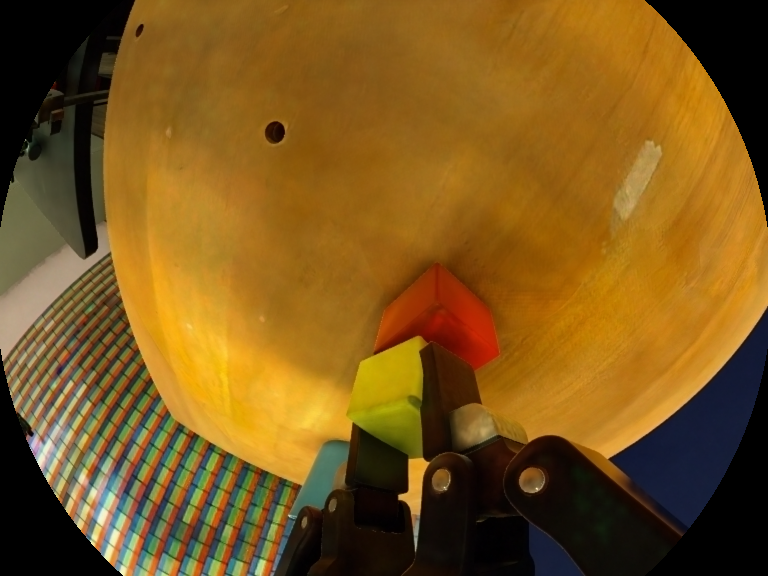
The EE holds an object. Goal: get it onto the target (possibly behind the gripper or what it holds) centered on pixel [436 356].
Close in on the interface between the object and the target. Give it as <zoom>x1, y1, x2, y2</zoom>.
<zoom>280, 300, 530, 550</zoom>
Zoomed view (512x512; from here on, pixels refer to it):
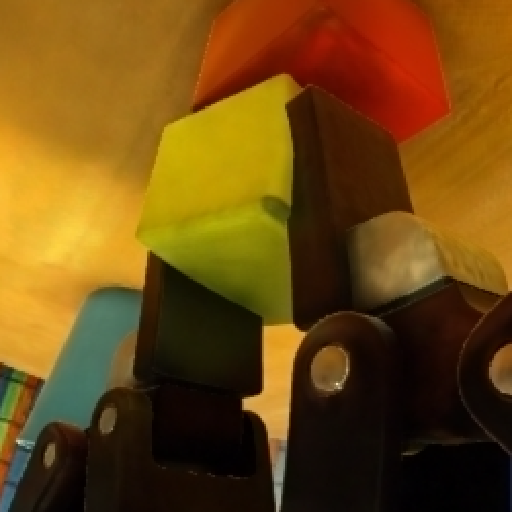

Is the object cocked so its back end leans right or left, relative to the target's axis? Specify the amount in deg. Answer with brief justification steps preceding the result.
Leading end at (277, 152)
20 mm back along its center line: (258, 239)
If it were straight, that would be at (268, 243)
The difference has a component of 9.5 px left
At about 6.02 px/mm, that's 9.5 / 6.02 = 1.6 mm
Its back end leans asin(1.6 / 20) = 5° that way, so its leading end points right
So: Left, 5°

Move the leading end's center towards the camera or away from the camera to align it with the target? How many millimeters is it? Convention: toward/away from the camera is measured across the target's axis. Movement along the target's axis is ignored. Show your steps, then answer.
Leading end at (277, 152), target at (321, 115)
Gap along the axis ≈ 4.9 mm
Pushed straight on, it lands at (278, 133)
Its miss has a component of 19.2 px away from the camera
Scale that way ≈ 3.43 px/mm
Offset = 19.2 / 3.43 = 5.6 mm
So: Towards, 5.6 mm

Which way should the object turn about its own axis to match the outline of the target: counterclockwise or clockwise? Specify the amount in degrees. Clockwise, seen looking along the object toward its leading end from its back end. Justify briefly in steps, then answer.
Across its leading end, its midline runs from (218, 96) to (327, 199)
Matched to the target, that would run from (208, 102) to (337, 195)
So it's rolled about 9° clockwise
So: Counterclockwise, 9°

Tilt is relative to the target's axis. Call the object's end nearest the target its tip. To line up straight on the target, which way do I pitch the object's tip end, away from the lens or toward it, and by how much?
Toward the lens, 3°

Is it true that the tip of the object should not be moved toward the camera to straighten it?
No

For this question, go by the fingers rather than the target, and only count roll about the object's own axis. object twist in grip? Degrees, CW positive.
+8°

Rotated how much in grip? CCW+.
-8°
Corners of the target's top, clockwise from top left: (185, 113), (322, 2), (457, 112), (318, 194)
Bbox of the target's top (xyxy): [185, 2, 457, 194]
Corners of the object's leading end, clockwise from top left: (163, 124), (283, 62), (389, 176), (272, 218)
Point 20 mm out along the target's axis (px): (319, 203)
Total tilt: 5°
